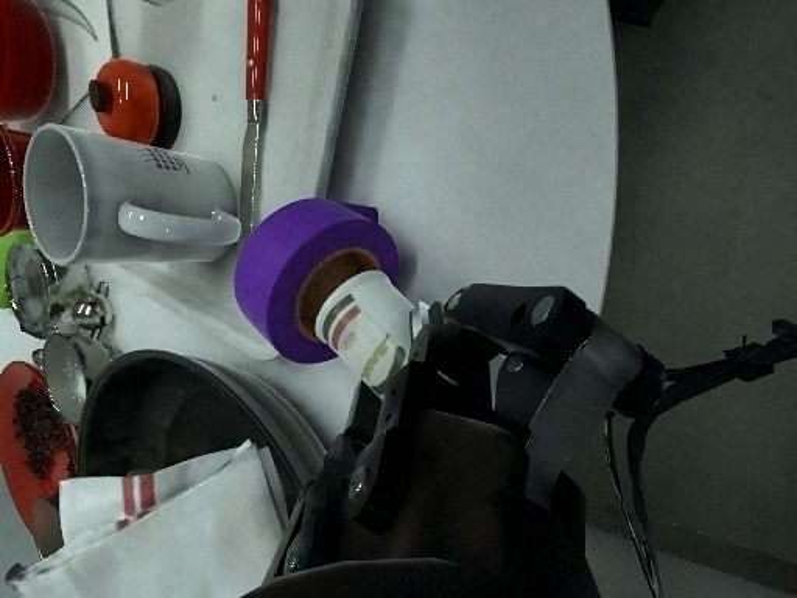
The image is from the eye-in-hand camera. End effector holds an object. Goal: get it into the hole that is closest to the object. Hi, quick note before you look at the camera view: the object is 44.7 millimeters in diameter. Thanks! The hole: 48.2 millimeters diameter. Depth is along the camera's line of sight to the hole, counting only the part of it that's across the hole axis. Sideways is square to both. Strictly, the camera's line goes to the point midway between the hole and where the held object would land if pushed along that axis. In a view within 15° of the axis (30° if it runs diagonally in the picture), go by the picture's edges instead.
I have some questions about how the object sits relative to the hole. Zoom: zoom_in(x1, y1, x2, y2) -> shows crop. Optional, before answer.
zoom_in(240, 200, 440, 400)
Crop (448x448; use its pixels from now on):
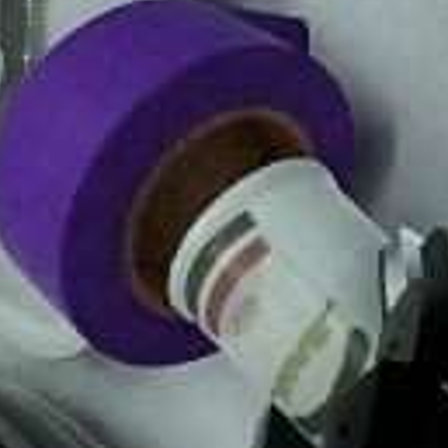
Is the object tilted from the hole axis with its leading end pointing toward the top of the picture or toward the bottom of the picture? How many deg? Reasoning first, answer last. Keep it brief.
Leading end at (251, 237)
30 mm back along its center line: (340, 329)
If it were straight, that would be at (343, 307)
The difference has a component of 19.4 px toward the bottom of the picture
At about 4.93 px/mm, that's 19.4 / 4.93 = 3.9 mm
Its tail end leans asin(3.9 / 30) = 7° that way, so its leading end points toward the top of the picture
Final answer: up, 7°
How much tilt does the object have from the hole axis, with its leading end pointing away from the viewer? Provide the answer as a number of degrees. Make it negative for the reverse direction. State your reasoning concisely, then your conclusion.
Leading end at (251, 237)
30 mm back along its center line: (340, 329)
If it were straight, that would be at (343, 307)
The difference has a component of 14.0 px away from the viewer
At about 2.55 px/mm, that's 14.0 / 2.55 = 5.5 mm
Its tail end leans asin(5.5 / 30) = 11° that way, so its leading end points toward the viewer
Final answer: -11
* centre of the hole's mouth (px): (227, 217)
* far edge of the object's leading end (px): (287, 262)
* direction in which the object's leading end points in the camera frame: [-0.67, -0.62, 0.41]
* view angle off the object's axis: 62°
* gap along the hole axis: 8.5 mm
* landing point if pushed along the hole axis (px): (228, 220)
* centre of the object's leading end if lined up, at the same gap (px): (250, 234)
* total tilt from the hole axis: 13°
